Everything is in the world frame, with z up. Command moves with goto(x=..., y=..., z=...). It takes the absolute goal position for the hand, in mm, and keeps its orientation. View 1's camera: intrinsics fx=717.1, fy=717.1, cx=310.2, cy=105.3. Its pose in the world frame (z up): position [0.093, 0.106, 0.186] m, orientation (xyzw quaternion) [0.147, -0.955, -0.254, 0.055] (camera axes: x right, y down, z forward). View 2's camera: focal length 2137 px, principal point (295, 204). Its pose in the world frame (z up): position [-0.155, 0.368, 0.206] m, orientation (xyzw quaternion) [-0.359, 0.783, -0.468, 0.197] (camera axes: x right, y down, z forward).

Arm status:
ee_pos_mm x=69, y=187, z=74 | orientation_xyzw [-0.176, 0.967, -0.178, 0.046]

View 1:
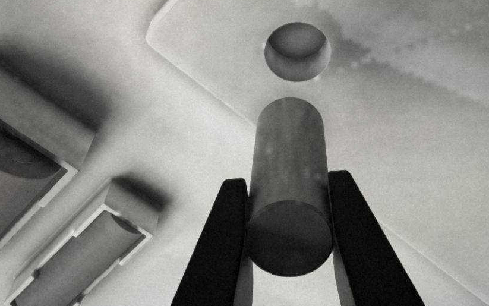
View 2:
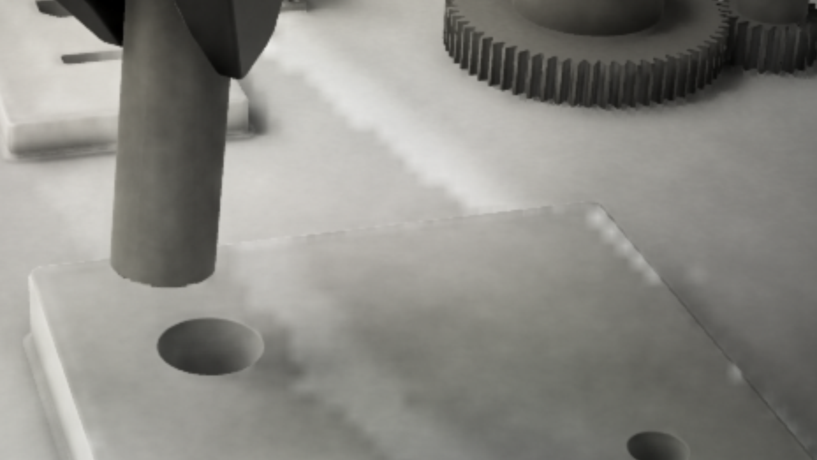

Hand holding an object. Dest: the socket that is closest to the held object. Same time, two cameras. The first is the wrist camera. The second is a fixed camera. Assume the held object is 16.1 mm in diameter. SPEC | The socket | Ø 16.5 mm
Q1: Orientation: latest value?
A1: [-0.176, 0.967, -0.178, 0.046]
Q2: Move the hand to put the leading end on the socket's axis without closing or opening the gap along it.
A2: goto(x=70, y=176, z=74)
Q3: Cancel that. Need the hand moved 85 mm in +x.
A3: goto(x=154, y=187, z=74)
